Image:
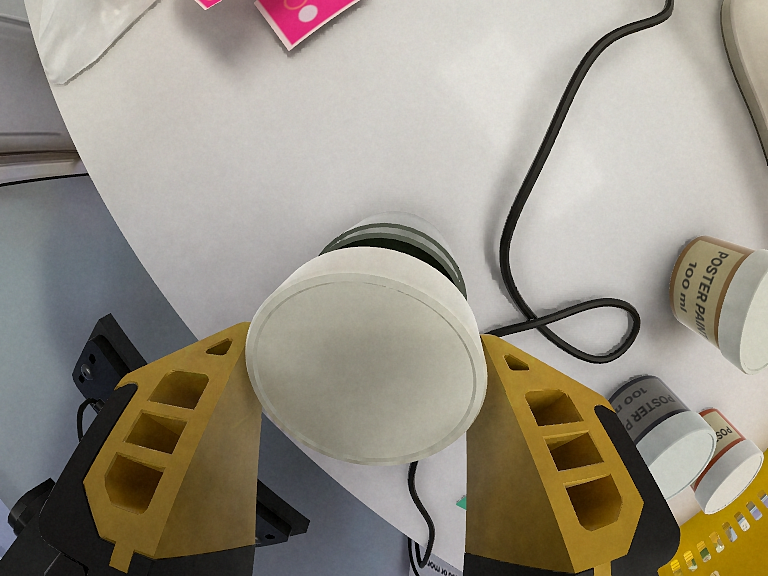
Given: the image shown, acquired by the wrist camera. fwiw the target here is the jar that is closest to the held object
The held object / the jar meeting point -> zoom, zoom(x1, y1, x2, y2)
zoom(220, 160, 550, 490)
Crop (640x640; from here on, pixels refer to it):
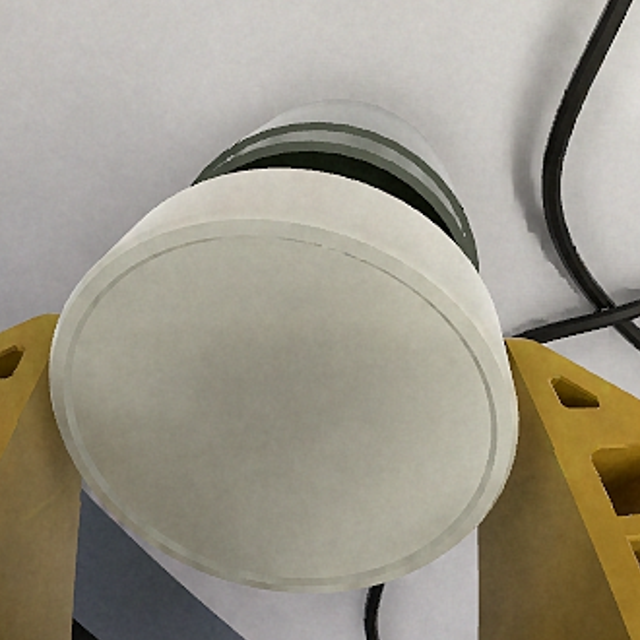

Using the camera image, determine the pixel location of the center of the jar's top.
(311, 309)

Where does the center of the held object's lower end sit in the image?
(291, 372)

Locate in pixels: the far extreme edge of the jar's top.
(271, 442)

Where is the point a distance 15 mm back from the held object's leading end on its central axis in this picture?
(269, 445)

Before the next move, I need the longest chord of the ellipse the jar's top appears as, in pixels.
330 px

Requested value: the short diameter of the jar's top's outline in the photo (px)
303 px

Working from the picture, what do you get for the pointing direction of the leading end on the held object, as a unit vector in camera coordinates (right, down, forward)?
[0.13, -0.38, 0.92]

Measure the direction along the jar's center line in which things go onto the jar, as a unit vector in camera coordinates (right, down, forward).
[0.10, -0.30, 0.95]

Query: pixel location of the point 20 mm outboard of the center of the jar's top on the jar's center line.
(291, 374)

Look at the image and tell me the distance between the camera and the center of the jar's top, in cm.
9.6 cm

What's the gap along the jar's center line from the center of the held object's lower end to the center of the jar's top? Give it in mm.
12.4 mm

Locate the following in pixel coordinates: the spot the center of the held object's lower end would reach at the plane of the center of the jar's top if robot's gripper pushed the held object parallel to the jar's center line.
(303, 332)

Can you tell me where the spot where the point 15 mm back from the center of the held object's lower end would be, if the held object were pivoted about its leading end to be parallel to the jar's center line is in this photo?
(272, 436)

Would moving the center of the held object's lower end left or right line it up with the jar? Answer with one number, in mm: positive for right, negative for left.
0.1

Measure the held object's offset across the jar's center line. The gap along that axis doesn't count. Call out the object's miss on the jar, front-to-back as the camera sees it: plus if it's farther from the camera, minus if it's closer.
+4.0 mm

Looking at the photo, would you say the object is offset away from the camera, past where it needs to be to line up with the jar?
Yes

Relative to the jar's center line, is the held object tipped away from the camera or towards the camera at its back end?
Away

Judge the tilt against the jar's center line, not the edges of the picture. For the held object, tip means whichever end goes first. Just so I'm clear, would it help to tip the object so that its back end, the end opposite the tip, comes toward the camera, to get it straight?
Yes
